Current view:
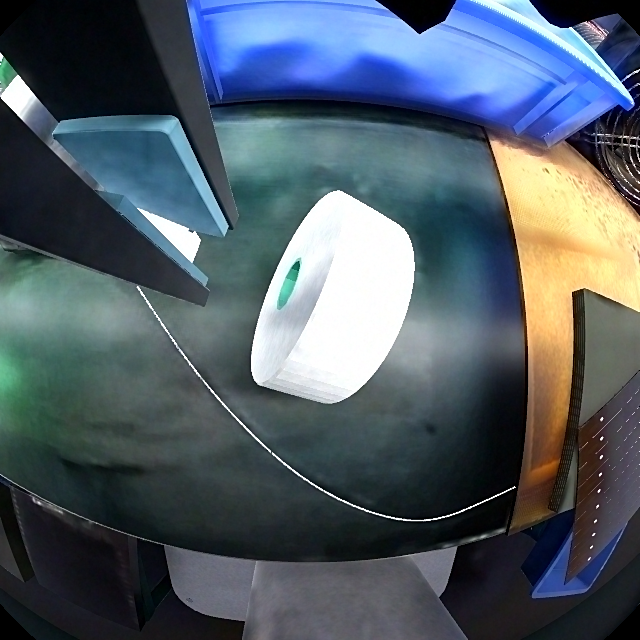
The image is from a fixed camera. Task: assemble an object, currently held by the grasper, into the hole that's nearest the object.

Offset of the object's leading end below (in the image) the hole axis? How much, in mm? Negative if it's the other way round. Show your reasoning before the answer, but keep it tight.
Leading end at (194, 255), hole at (288, 283)
Gap along the axis ≈ 26.9 mm
Pushed straight in, it lands at (286, 292)
Its miss has a component of 9.5 px down in the image
Scale that way ≈ 3.62 px/mm
Offset = 9.5 / 3.62 = 2.6 mm
Answer: 2.6
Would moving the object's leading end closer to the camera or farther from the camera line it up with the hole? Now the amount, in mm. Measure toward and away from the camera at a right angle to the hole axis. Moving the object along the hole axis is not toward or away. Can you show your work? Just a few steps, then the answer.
Leading end at (194, 255), hole at (288, 283)
Gap along the axis ≈ 26.9 mm
Pushed straight in, it lands at (286, 292)
Its miss has a component of 1.5 px closer to the camera
Scale that way ≈ 0.8 px/mm
Offset = 1.5 / 0.8 = 1.9 mm
Answer: farther, 1.9 mm
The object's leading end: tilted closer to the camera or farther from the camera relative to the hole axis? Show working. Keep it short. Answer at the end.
If it were straight, the object would be seen about 96° from end-on
It's seen about 87° from end-on
Its back end leans 96 - 87 = 9° closer to the camera, so its leading end points farther from the camera
Answer: farther
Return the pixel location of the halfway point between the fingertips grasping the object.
(168, 244)
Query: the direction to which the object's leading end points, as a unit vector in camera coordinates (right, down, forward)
[0.81, 0.31, 0.51]
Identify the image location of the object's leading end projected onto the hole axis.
(198, 246)
